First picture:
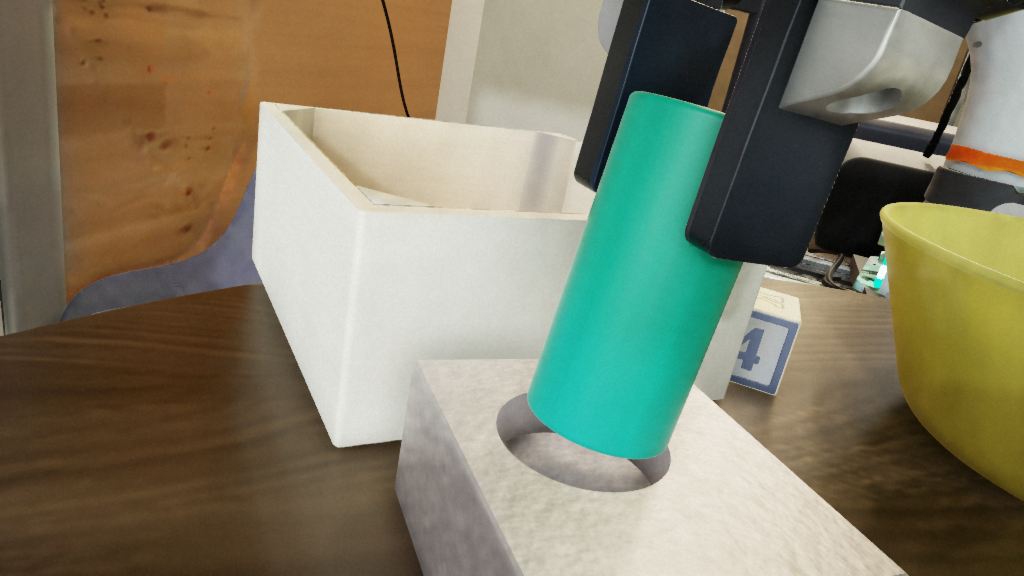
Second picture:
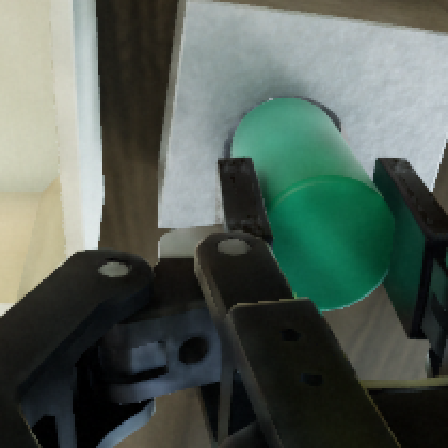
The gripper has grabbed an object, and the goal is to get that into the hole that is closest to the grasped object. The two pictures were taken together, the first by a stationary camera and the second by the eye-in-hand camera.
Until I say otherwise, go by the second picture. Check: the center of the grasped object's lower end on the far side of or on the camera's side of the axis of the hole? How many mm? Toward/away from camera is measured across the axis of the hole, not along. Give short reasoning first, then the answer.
The second picture: leading end at (285, 150), hole at (286, 155)
The first picture: leading end at (595, 420), hole at (583, 435)
Let g be the gap along the axis, d the offset away from the second picture's camera, and s the offset to the right in the second picture
s ≈ 0.2 mm
In the second picture it looks -1.4 mm out along the axis: 0.47 g + 0.88 d = -1.4
In the first picture it looks 3.3 mm out along the axis: 0.86 g - 0.44 d - 0.25 s = 3.3
Solving: g = 2.4 mm, d = -2.9 mm
=> 2.9 mm to the camera's side
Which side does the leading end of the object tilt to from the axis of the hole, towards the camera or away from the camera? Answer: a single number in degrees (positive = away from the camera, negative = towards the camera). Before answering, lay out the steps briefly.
If it were straight, the object would be seen about 28° from end-on
It's seen about 19° from end-on
Its rear end leans 28 - 19 = 9° towards the camera, so its leading end points away from the camera
=> 9
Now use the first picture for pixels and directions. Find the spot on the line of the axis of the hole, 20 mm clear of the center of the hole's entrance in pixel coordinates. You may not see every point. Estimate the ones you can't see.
(607, 342)
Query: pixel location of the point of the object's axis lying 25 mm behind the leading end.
(639, 301)
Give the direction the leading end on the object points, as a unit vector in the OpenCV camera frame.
[-0.29, 0.92, 0.25]
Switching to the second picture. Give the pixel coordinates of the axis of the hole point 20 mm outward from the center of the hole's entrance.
(298, 192)
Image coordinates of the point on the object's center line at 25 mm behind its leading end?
(298, 183)
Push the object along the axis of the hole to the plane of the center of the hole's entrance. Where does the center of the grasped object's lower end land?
(284, 145)
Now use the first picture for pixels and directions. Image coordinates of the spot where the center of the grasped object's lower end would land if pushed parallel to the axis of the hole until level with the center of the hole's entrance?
(592, 431)
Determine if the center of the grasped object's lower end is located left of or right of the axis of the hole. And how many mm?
1.6 mm right
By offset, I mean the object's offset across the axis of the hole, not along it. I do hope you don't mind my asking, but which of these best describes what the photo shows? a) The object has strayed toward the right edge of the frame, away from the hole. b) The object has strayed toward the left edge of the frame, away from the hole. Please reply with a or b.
a
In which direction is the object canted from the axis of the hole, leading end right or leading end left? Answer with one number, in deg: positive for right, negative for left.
-5
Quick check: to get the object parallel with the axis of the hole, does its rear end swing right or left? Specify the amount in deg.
5° left
